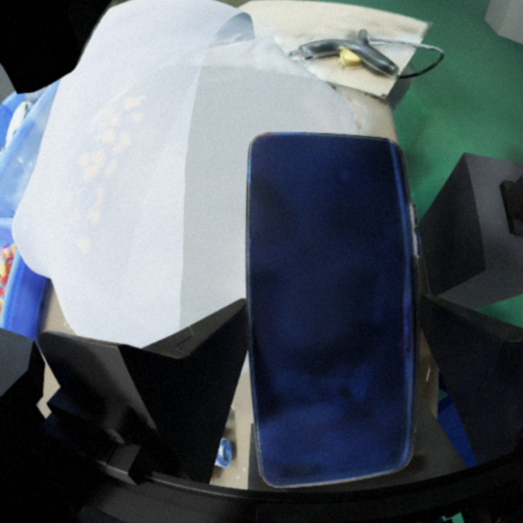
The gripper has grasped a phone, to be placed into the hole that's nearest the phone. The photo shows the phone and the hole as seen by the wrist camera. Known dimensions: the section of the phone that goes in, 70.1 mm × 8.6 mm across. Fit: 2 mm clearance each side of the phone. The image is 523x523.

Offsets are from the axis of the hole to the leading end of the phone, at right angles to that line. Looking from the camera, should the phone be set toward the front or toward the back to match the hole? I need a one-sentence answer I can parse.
It should be set toward the back.
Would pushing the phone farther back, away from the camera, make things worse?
No
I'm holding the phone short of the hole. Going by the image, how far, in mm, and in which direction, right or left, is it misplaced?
9 mm, left
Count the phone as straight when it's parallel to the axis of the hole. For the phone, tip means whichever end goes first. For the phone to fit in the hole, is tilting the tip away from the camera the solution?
Yes
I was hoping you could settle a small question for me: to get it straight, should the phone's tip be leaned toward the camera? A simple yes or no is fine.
No
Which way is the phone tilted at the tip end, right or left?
Left
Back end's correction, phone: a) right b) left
b
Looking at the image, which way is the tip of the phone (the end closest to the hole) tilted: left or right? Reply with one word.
left
